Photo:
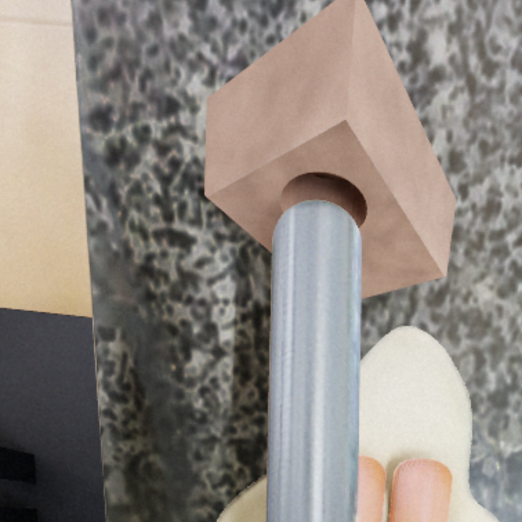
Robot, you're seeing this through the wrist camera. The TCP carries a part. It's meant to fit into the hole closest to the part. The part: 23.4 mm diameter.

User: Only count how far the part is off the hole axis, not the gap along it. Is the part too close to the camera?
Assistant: Yes.

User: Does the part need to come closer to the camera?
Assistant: No.

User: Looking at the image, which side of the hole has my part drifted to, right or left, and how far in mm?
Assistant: Left, 1.1 mm

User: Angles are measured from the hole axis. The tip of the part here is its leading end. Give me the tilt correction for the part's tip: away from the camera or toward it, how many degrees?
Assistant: Toward the camera, 13.9°

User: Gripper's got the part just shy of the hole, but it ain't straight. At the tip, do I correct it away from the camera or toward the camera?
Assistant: Toward

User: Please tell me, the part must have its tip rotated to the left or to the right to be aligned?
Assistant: To the right.

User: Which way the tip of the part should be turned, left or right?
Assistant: It should be turned to the right.

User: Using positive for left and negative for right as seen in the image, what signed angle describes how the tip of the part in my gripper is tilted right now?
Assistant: 3.0°
